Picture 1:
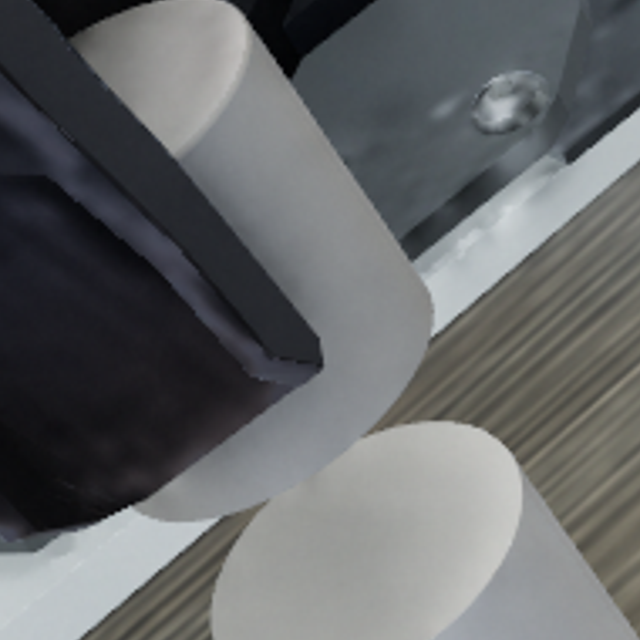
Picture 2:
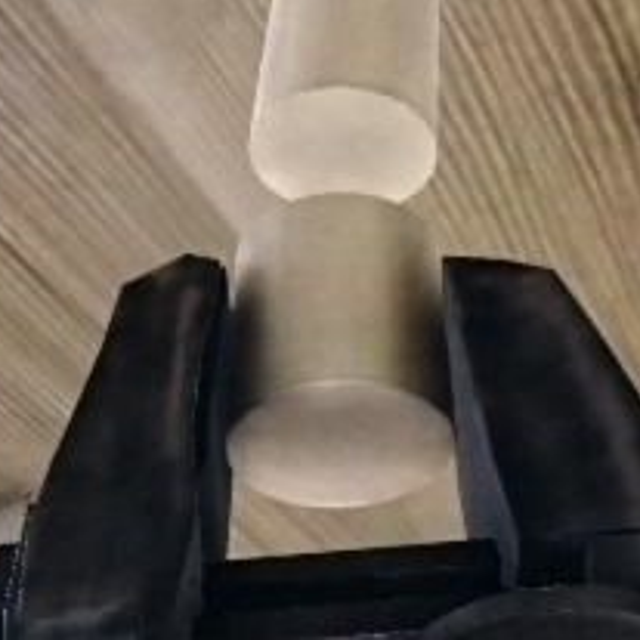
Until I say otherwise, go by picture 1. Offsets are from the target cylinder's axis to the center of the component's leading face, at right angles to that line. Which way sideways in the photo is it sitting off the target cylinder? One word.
right
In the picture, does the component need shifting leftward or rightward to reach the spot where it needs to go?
It needs shifting leftward.
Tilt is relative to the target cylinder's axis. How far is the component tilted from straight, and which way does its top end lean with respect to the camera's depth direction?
5 degrees, top end away from the camera
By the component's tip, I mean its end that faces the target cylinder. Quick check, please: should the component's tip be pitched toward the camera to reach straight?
No
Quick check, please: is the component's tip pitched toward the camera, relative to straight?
Yes
